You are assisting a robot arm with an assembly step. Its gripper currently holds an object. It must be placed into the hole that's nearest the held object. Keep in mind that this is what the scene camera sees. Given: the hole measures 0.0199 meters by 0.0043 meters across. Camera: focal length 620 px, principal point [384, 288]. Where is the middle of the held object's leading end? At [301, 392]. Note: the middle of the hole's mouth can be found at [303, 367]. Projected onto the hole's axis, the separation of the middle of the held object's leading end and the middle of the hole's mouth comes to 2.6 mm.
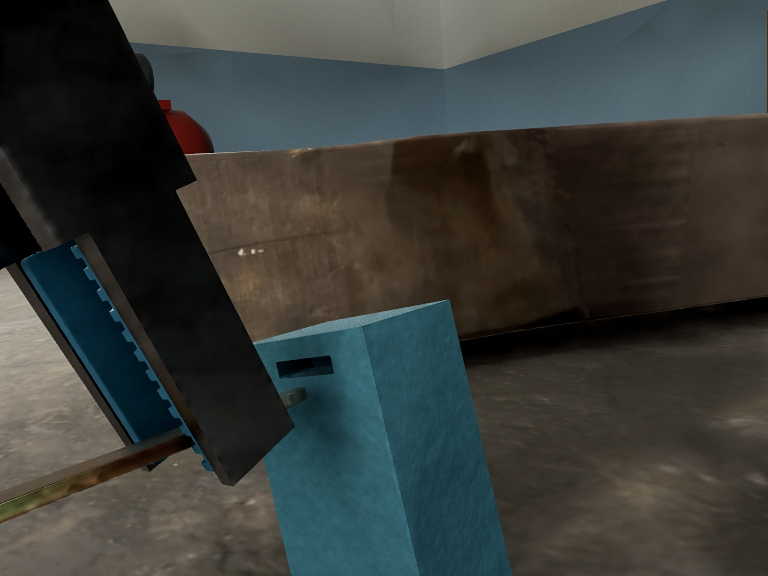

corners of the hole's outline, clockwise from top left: [275, 362], [330, 355], [334, 373], [279, 379]
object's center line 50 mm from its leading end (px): [82, 475]
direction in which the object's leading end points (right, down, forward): [0.66, -0.16, 0.74]
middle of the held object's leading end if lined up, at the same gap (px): [295, 370]
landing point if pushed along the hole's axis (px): [309, 389]
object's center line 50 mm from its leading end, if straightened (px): [84, 475]
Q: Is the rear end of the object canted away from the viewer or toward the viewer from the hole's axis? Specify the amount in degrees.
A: away, 1°
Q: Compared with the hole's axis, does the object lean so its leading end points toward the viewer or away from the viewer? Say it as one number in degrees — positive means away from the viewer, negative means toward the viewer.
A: -1
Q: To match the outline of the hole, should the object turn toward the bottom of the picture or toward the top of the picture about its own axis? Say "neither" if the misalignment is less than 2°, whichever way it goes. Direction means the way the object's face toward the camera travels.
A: down
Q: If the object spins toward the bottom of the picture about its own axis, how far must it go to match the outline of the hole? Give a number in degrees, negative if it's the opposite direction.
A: 6
